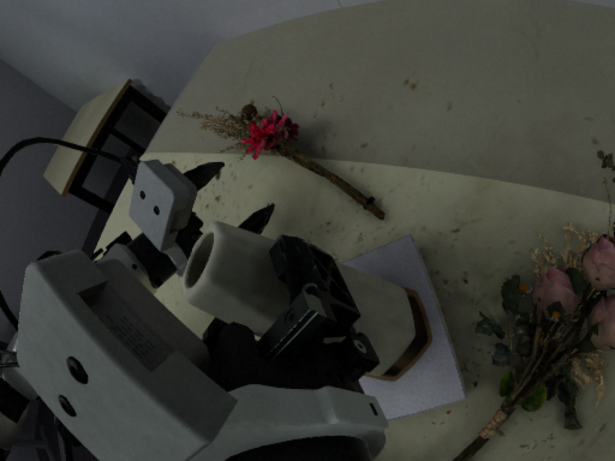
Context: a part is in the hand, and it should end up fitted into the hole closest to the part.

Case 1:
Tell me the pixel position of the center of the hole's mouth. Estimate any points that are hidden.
(381, 331)
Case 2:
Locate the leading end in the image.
(375, 328)
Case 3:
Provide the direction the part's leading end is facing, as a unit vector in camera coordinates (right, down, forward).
[0.74, 0.42, 0.52]
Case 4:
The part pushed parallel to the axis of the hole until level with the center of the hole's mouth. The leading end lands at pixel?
(380, 330)
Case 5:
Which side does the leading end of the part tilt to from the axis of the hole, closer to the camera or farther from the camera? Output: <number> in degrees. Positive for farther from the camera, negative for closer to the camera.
-22
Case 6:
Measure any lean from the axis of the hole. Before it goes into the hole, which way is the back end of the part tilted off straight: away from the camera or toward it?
The back end is tilted 22° away from the camera.
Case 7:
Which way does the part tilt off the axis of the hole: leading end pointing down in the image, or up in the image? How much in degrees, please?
Down, 1°
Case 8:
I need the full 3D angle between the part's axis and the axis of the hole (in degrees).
22°
